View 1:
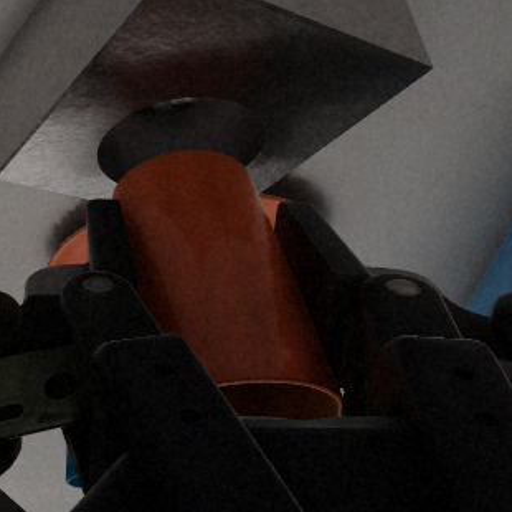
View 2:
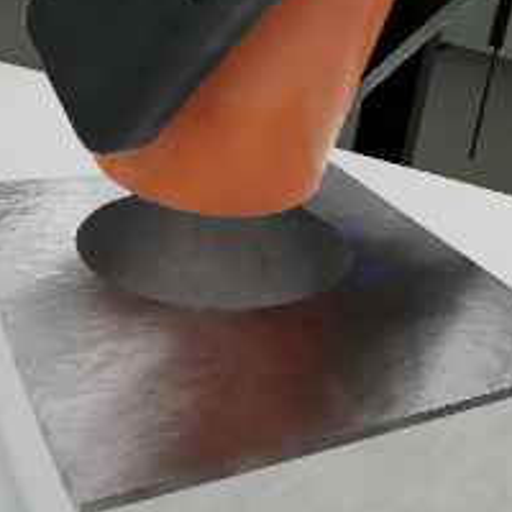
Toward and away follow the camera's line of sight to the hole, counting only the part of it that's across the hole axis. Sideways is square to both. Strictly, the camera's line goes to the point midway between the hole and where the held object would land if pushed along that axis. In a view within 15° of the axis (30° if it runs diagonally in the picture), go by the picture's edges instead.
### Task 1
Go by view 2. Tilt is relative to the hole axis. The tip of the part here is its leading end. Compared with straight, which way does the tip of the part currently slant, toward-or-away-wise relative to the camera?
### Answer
Away from the camera
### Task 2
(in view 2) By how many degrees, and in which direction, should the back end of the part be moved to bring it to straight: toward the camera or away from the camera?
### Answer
4°, away from the camera
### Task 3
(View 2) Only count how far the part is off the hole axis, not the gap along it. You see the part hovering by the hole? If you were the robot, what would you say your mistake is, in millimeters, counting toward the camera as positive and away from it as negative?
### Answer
-2.9 mm
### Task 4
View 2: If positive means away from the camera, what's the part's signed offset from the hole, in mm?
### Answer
+2.9 mm
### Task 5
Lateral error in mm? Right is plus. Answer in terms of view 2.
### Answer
-2.2 mm
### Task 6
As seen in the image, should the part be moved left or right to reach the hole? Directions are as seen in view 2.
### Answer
Right
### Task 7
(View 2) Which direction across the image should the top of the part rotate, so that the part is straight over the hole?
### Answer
Left
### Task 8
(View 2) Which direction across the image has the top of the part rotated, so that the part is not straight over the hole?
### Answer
Right
